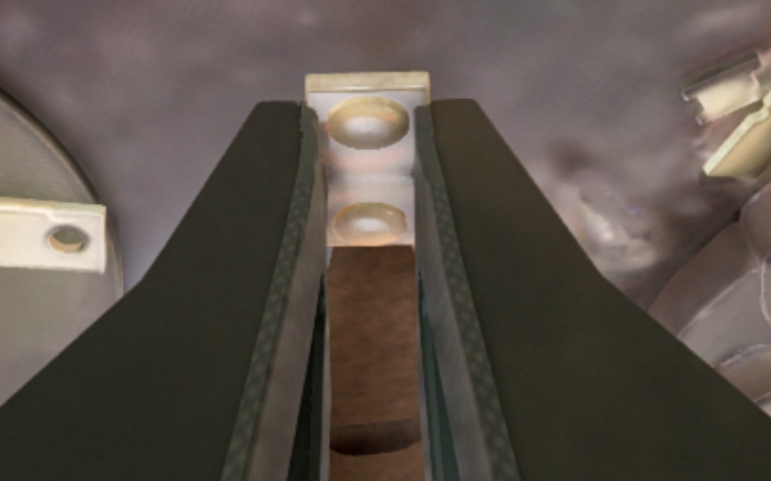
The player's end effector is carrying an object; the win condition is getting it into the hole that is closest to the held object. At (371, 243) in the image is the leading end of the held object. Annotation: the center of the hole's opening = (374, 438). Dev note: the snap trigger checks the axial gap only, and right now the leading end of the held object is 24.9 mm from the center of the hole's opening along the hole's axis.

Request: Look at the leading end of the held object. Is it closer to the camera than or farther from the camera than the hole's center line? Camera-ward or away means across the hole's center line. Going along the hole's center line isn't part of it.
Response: Farther

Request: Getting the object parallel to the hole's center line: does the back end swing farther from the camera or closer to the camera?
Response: Farther

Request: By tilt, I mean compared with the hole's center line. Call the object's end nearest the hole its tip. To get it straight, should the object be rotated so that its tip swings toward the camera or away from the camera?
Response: Toward the camera

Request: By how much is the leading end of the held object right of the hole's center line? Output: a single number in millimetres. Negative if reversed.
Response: +4.7

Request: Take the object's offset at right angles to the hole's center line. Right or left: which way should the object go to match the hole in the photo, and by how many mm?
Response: Left, 4.7 mm

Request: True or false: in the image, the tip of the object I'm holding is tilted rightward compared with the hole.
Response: False

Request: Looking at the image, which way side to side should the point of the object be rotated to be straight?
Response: Right

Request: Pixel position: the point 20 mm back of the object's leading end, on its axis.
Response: (368, 111)

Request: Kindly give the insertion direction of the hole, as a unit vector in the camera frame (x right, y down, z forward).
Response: [0.19, 0.69, 0.70]

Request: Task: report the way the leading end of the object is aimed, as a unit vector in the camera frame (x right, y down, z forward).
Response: [0.03, 0.55, 0.84]

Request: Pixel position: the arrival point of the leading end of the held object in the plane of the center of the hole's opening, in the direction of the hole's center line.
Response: (411, 403)

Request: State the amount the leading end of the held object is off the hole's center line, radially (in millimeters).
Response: 5.6 mm
